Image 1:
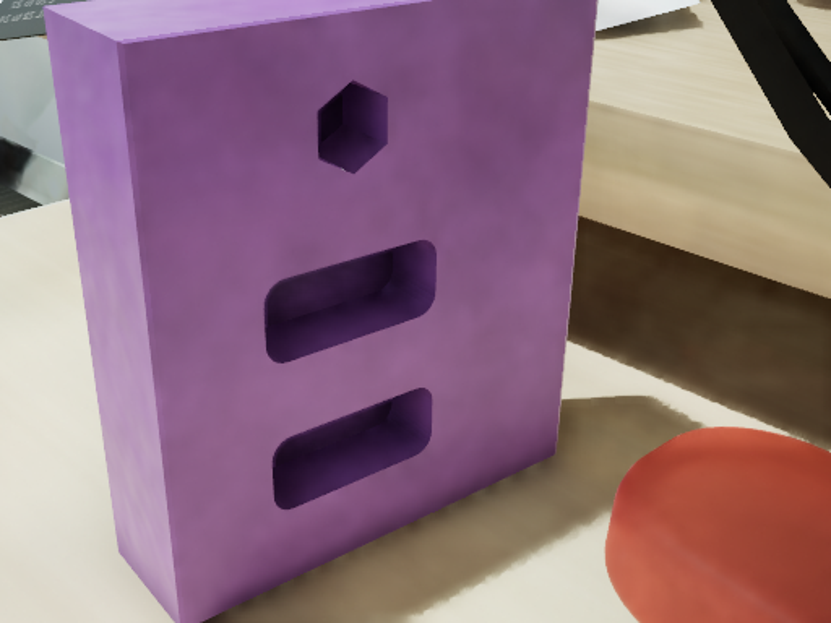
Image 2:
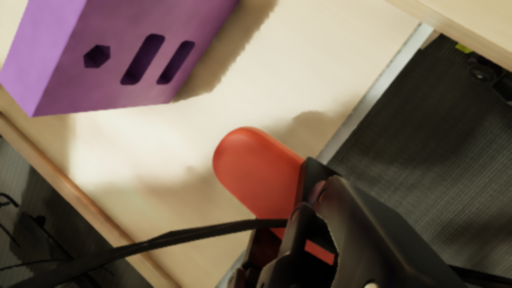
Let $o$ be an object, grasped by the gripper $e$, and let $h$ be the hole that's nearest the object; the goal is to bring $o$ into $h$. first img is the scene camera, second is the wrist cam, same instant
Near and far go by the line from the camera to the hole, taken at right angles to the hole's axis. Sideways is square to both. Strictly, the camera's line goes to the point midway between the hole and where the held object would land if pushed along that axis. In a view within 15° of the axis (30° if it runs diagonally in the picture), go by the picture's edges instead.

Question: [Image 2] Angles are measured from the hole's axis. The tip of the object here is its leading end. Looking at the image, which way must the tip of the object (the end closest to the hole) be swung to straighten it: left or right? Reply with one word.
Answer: right
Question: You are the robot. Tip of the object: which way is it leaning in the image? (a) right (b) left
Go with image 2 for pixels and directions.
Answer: b
